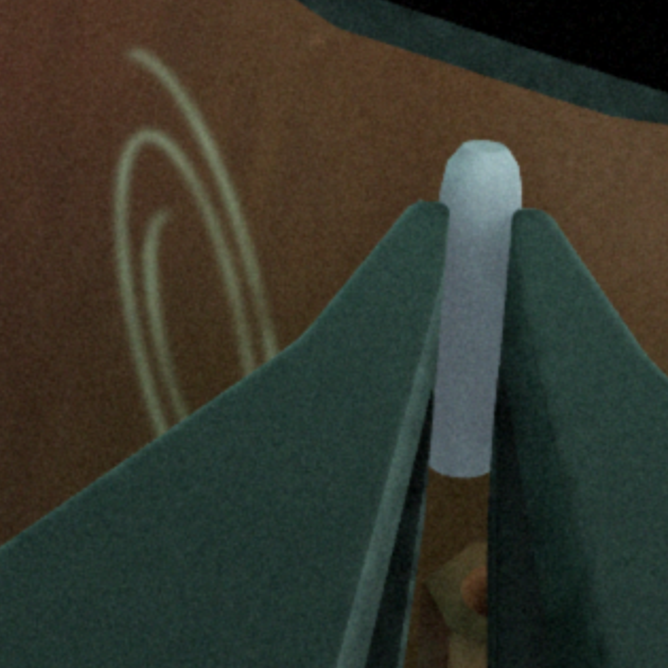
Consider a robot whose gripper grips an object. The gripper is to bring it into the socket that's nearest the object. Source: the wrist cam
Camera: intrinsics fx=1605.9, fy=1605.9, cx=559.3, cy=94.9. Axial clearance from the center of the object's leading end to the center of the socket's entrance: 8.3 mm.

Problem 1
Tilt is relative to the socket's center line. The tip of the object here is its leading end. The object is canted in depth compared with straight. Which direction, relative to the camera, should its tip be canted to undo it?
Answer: Away from the camera
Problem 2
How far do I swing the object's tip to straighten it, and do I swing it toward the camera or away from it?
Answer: 7°, away from the camera
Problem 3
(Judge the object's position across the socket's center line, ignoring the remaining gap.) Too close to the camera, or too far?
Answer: Too far.
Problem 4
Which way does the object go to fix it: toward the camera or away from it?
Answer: Toward the camera, 6 mm.
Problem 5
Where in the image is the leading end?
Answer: (460, 462)
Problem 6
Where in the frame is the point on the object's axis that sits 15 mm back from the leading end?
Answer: (473, 296)
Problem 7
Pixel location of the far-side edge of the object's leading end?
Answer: (462, 444)
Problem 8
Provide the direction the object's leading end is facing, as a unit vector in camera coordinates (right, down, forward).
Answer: [-0.08, 0.97, 0.24]
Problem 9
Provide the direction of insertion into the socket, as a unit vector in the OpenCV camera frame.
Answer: [-0.09, 0.93, 0.36]
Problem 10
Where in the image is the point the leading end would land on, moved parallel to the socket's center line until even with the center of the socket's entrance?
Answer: (454, 542)
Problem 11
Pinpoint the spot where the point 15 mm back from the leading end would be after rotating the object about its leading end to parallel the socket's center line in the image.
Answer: (472, 306)
